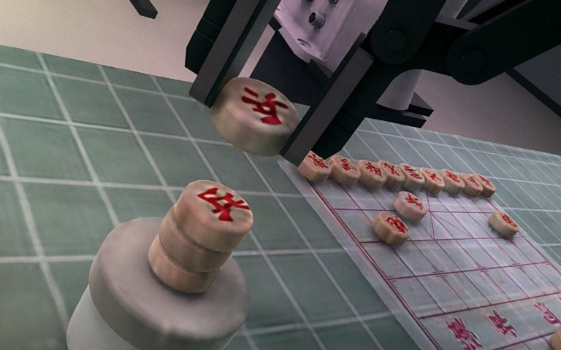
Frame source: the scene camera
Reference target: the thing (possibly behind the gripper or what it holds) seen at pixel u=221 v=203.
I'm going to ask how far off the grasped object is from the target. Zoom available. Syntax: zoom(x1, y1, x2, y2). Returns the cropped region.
zoom(90, 80, 300, 290)
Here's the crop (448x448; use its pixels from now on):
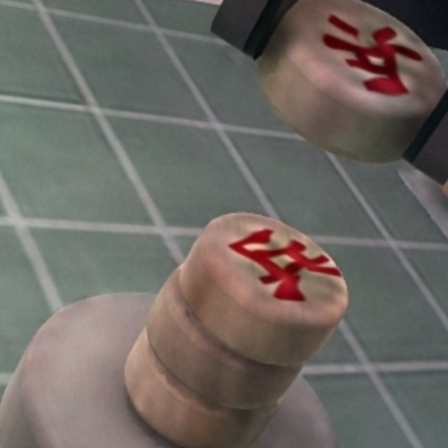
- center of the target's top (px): (279, 263)
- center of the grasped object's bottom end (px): (337, 103)
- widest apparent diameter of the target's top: 163 px
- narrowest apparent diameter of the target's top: 87 px
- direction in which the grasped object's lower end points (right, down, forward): [-0.46, 0.68, 0.57]
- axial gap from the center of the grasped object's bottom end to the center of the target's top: 30.0 mm
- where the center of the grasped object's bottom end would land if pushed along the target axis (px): (242, 261)

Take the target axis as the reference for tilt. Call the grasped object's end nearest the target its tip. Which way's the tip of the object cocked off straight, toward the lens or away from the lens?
Away

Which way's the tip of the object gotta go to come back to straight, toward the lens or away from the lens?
Toward

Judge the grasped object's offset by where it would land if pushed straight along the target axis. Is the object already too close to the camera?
Yes
